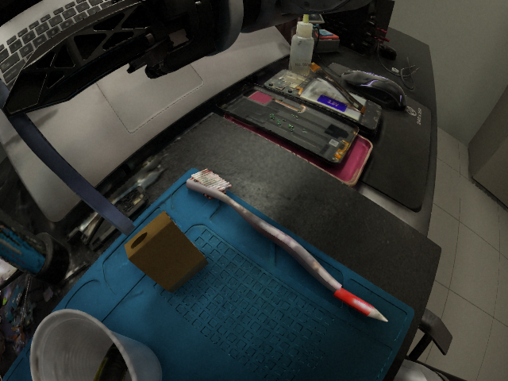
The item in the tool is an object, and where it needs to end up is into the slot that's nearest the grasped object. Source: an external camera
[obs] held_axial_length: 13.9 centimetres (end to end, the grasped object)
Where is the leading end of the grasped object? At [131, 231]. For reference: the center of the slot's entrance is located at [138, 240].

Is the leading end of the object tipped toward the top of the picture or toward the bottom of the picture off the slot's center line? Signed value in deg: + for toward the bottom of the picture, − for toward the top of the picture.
-6
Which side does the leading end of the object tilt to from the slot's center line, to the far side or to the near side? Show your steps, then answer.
If it were straight, the object would be seen about 65° from end-on
It's seen about 62° from end-on
Its tail end leans 65 - 62 = 3° to the near side, so its leading end points to the far side
Answer: Far side
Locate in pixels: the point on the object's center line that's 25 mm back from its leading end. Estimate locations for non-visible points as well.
[99, 204]
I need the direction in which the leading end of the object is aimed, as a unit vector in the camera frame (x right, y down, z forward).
[0.39, 0.64, 0.66]
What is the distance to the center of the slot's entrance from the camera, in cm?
14.6 cm
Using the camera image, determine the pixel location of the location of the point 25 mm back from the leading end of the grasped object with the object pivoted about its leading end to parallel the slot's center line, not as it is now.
[102, 200]
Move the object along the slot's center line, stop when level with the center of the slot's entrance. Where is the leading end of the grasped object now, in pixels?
[141, 241]
